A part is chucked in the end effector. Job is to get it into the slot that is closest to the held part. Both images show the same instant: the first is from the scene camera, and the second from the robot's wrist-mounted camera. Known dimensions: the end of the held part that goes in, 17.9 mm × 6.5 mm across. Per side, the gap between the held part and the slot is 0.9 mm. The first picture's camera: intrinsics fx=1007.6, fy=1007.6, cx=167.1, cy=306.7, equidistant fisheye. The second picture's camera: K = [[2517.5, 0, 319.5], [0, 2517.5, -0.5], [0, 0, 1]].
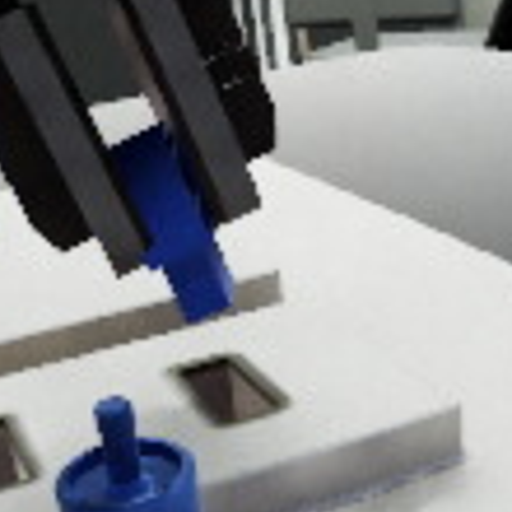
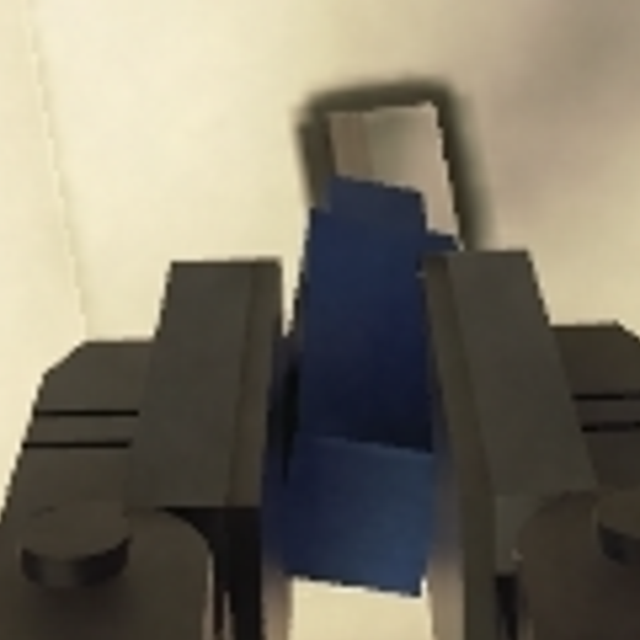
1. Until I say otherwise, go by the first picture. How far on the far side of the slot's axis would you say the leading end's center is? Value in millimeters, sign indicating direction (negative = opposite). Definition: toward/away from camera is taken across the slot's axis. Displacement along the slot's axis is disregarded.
0.3

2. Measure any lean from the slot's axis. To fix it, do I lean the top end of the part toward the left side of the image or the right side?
Right side

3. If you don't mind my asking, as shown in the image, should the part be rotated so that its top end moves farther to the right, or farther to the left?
Its top end should move 17° farther to the right.

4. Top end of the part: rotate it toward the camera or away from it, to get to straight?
Toward

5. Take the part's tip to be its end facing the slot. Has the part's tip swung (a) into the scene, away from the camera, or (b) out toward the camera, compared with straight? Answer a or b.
b

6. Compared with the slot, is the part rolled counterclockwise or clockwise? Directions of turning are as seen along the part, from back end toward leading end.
clockwise

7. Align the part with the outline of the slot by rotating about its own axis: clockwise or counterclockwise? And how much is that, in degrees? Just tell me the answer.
counterclockwise, 20°

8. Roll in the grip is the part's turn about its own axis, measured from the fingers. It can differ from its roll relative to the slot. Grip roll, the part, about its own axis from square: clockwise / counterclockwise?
clockwise

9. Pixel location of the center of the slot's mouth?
[225, 387]

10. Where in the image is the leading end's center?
[212, 301]

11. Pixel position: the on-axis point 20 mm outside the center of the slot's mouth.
[206, 257]

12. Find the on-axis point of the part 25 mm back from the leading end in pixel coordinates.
[135, 139]

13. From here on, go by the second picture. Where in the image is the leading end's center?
[354, 301]

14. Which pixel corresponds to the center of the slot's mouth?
[402, 246]

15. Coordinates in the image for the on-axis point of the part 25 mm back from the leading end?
[361, 505]

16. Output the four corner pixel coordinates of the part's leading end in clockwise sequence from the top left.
[328, 173], [424, 188], [379, 424], [286, 411]

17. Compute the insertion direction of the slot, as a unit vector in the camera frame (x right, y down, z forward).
[0.27, -0.16, 0.95]

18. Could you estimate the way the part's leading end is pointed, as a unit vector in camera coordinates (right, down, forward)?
[0.00, -0.35, 0.94]

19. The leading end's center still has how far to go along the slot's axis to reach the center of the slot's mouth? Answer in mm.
13.3 mm

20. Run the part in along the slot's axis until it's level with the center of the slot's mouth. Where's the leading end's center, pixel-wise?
[402, 250]

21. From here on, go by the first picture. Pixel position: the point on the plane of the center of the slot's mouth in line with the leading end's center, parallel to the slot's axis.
[224, 386]
